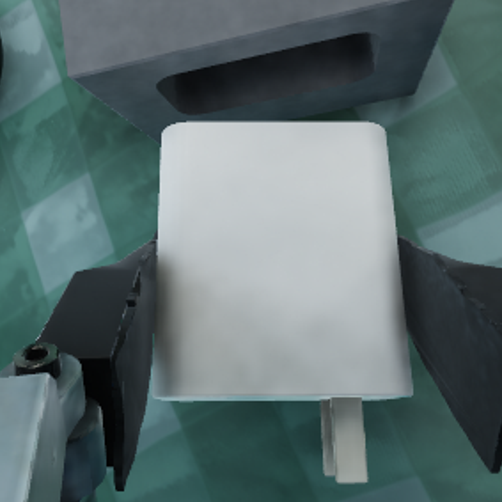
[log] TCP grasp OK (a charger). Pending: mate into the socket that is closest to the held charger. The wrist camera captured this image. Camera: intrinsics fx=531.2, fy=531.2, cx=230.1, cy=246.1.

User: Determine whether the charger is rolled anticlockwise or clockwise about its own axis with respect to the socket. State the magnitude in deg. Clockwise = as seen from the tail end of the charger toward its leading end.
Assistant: clockwise, 13°

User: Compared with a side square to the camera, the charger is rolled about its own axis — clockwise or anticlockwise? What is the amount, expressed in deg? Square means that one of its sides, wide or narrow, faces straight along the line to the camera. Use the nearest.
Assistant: clockwise, 5°

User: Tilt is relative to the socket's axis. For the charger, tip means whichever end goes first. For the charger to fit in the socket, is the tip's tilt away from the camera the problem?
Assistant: Yes

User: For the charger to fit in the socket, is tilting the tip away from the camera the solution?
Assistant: No

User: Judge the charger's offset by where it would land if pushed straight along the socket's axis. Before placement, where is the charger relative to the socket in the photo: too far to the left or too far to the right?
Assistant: It's too far to the left.

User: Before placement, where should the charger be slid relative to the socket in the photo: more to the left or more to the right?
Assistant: It should be slid more to the right.
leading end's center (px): (270, 151)
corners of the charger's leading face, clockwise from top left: (158, 120), (392, 120), (361, 175), (171, 176)
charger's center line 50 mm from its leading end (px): (277, 355)
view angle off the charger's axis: 62°
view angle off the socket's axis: 68°
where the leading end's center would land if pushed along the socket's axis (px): (260, 80)
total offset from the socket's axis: 2 mm
